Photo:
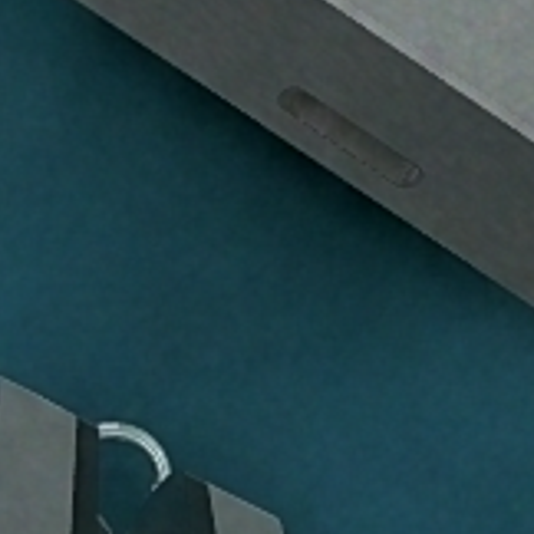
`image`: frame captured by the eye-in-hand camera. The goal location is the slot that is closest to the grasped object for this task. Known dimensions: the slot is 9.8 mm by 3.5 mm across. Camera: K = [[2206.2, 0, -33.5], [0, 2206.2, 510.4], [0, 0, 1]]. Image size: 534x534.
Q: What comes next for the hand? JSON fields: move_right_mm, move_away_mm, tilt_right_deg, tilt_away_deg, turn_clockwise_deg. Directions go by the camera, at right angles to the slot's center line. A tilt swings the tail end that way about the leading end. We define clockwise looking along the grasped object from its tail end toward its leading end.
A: {"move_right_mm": 1.9, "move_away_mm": 0.6, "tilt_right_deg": 2, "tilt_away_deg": -27, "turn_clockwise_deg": -5}
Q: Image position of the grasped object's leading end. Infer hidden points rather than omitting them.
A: [142, 430]
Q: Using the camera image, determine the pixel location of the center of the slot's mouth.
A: [350, 138]
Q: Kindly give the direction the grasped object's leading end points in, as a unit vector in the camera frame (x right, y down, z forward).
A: [0.51, -0.83, -0.22]
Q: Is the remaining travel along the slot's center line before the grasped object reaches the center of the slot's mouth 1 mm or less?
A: no
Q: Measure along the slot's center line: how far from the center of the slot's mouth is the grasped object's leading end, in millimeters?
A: 24.6 mm
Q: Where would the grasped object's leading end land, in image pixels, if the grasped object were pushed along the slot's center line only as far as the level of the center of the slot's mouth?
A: [326, 119]
